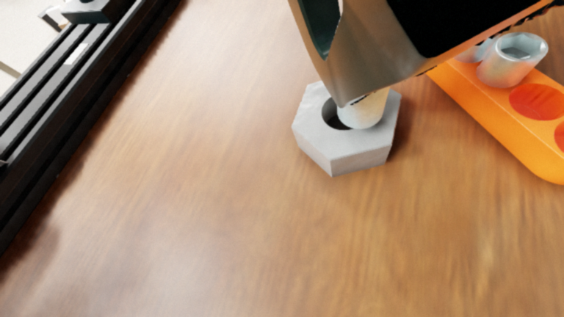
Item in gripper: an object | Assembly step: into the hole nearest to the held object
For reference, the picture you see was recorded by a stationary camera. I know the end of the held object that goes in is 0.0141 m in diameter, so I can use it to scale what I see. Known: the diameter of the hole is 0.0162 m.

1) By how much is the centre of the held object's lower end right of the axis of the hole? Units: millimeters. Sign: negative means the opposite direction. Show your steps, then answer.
Leading end at [359, 111], hole at [344, 110]
Gap along the axis ≈ 4.7 mm
Pushed straight in, it lands at [358, 119]
Its miss has a component of 14.3 px right
Scale that way ≈ 3.04 px/mm
Offset = 14.3 / 3.04 = 4.7 mm
=> +4.7
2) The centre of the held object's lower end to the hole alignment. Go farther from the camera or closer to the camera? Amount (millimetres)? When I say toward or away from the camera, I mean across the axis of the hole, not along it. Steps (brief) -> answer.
Leading end at [359, 111], hole at [344, 110]
Gap along the axis ≈ 4.7 mm
Pushed straight in, it lands at [358, 119]
Its miss has a component of 9.1 px closer to the camera
Scale that way ≈ 2.41 px/mm
Offset = 9.1 / 2.41 = 3.8 mm
=> 3.8 mm farther
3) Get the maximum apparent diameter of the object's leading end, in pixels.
46
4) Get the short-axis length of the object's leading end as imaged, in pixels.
36
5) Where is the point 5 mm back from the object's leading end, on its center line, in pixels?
[360, 101]
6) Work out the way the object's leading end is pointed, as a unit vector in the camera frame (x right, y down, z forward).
[0.22, 0.41, 0.89]
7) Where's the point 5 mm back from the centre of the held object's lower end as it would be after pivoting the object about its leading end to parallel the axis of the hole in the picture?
[360, 101]
